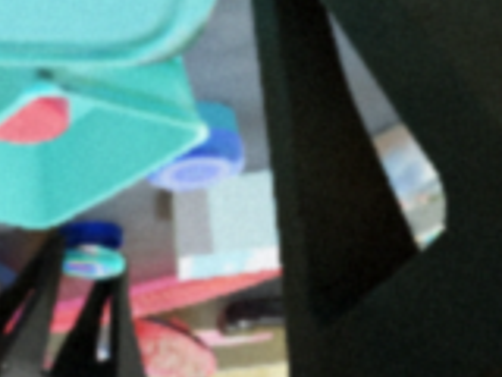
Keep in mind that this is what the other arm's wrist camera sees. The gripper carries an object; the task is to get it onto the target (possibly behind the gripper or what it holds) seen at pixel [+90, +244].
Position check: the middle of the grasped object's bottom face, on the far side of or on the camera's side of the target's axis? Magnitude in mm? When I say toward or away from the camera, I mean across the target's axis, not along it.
Unclear from this view: somewhere between 2.0 mm to the camera's side and 20.0 mm to the far side. A closer look or another angle would help.
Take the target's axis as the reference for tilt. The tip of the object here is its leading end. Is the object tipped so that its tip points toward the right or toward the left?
Its tip points toward the right.
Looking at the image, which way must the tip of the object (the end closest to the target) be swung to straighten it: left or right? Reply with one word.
left
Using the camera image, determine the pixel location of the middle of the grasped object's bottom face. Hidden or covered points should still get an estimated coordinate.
[88, 257]
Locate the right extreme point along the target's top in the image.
[124, 242]
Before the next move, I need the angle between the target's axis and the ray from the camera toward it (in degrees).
71 deg
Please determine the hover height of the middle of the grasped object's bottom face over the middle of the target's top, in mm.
7.1 mm
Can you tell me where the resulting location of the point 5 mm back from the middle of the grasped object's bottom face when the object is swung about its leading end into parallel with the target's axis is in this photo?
[88, 266]
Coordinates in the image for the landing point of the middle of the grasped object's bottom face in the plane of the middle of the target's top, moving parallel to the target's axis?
[88, 245]
